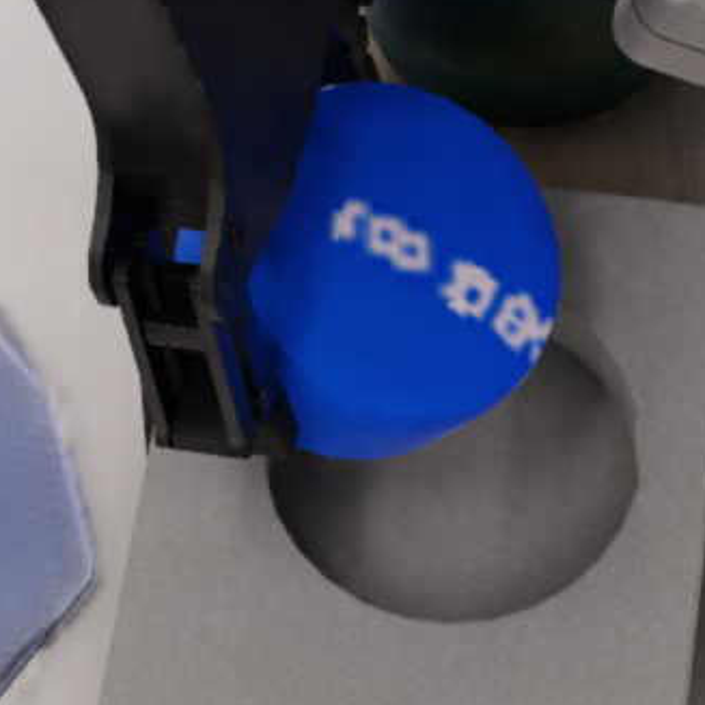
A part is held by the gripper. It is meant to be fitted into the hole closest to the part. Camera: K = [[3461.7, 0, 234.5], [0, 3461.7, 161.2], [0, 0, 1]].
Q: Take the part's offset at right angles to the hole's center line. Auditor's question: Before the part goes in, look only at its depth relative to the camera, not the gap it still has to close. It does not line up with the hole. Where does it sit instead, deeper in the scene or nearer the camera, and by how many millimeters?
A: Deeper in the scene, 27.3 mm
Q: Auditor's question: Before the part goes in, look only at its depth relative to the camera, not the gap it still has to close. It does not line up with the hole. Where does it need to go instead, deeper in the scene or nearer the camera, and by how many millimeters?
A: Nearer the camera, 27.3 mm
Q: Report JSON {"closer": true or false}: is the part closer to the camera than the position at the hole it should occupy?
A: {"closer": false}
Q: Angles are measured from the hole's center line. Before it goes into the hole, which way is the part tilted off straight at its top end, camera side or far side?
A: Camera side
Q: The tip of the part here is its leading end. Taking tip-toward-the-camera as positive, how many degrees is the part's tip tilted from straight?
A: -7 degrees
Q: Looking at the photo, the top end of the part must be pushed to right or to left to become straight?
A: left
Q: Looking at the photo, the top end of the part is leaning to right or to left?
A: right
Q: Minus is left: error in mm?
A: -20.3 mm
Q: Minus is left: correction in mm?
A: 20.3 mm
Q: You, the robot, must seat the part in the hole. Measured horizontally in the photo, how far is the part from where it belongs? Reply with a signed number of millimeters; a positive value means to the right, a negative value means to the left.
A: -20.3 mm
